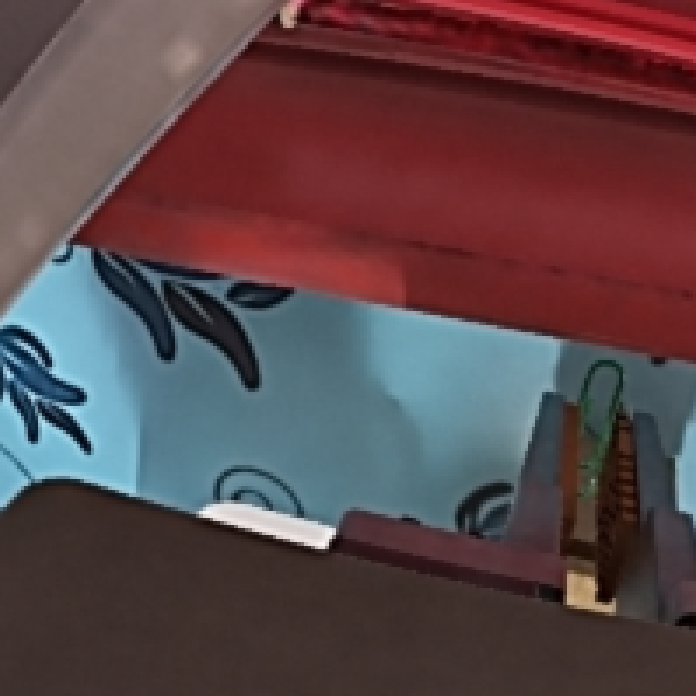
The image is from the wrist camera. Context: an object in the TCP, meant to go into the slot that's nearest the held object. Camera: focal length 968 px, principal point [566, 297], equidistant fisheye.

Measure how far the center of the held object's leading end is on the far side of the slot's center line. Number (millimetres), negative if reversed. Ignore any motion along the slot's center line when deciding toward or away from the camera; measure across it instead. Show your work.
Leading end at [570, 498], slot at [581, 549]
Gap along the axis ≈ 17.1 mm
Pushed straight in, it lands at [547, 562]
Its miss has a component of 24.1 px to the near side
Scale that way ≈ 3.16 px/mm
Offset = 24.1 / 3.16 = 7.6 mm
Answer: -7.6
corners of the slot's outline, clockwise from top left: [552, 533], [611, 548], [611, 565], [550, 550]
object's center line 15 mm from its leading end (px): [592, 430]
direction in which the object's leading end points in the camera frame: [-0.27, 0.90, 0.34]
